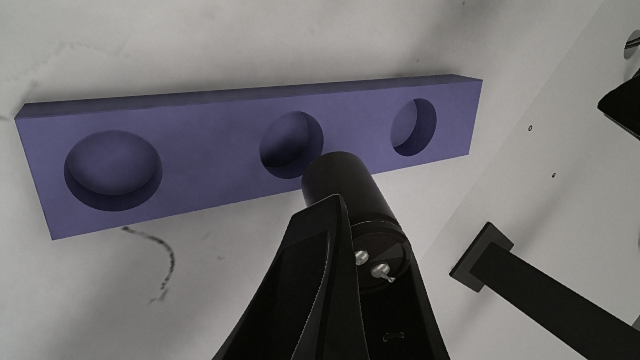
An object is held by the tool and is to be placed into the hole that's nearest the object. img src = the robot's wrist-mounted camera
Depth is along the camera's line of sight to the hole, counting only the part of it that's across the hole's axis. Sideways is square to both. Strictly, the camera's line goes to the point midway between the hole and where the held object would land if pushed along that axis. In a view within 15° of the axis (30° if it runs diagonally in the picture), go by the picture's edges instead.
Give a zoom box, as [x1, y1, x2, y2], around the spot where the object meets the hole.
[220, 50, 500, 330]
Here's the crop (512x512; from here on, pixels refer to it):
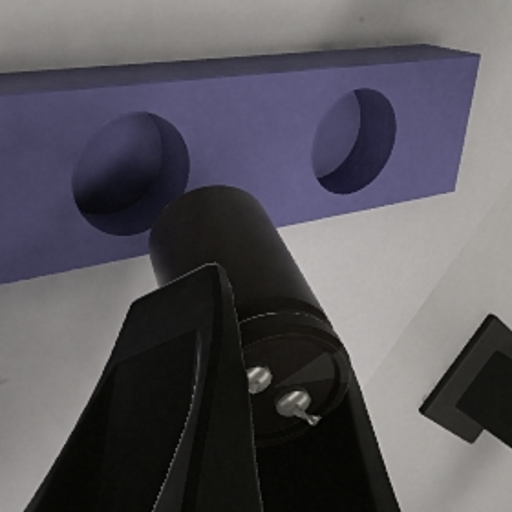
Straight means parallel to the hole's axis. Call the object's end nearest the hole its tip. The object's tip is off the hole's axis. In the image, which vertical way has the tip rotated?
Up
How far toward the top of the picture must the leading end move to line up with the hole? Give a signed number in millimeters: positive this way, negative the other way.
1.5
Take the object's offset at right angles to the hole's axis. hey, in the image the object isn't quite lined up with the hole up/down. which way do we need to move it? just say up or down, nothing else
up
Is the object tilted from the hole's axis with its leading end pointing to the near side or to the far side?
Far side
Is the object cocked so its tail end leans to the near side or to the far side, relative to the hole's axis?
Near side
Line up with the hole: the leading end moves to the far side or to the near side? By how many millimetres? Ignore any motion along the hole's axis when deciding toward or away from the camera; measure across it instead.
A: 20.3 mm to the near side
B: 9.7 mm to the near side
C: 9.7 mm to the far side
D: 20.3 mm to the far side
B
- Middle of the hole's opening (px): (133, 175)
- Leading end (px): (208, 236)
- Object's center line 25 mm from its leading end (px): (237, 304)
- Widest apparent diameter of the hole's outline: 129 px
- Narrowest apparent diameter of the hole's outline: 111 px
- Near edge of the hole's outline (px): (85, 141)
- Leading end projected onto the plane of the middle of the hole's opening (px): (156, 199)
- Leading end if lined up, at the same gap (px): (184, 211)
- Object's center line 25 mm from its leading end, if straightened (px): (272, 282)
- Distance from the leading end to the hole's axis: 9.8 mm
